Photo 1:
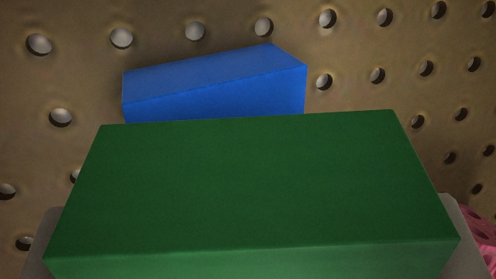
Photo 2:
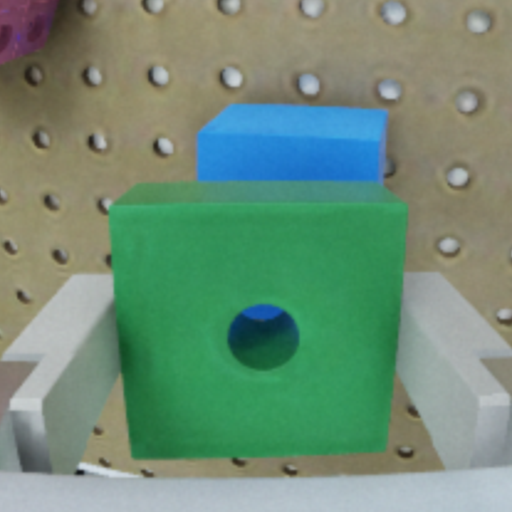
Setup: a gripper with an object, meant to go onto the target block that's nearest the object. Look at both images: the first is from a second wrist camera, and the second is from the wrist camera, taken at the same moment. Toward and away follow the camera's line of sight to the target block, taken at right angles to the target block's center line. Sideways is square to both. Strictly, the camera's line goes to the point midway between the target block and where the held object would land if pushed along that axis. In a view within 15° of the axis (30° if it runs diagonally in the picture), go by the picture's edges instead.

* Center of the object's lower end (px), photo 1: [248, 206]
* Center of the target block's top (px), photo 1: [227, 171]
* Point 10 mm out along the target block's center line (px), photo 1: [235, 188]
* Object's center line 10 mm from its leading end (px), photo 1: [249, 239]
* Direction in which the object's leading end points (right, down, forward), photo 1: [-0.02, -0.66, 0.75]
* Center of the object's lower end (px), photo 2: [257, 295]
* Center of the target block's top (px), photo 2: [279, 236]
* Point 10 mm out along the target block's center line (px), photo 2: [271, 252]
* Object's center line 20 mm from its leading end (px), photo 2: [258, 323]
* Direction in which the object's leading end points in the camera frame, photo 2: [-0.04, -0.34, 0.94]
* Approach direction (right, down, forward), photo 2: [0.23, -0.54, 0.81]
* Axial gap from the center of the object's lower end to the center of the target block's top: 25.5 mm
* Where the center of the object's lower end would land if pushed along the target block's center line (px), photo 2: [279, 250]
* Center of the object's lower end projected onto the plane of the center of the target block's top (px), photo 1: [226, 159]
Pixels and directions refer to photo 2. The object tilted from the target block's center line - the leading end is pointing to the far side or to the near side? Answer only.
Far side
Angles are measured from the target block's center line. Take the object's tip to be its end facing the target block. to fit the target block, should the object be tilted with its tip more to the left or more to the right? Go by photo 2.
right
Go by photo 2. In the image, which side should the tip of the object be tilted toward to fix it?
Right
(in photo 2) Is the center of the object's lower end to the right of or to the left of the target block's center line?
Right
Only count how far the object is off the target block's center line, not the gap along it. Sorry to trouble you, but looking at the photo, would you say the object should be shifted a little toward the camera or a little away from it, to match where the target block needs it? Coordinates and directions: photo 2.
toward
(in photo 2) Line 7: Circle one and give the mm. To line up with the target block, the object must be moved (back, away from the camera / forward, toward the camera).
Forward, toward the camera, 4.3 mm
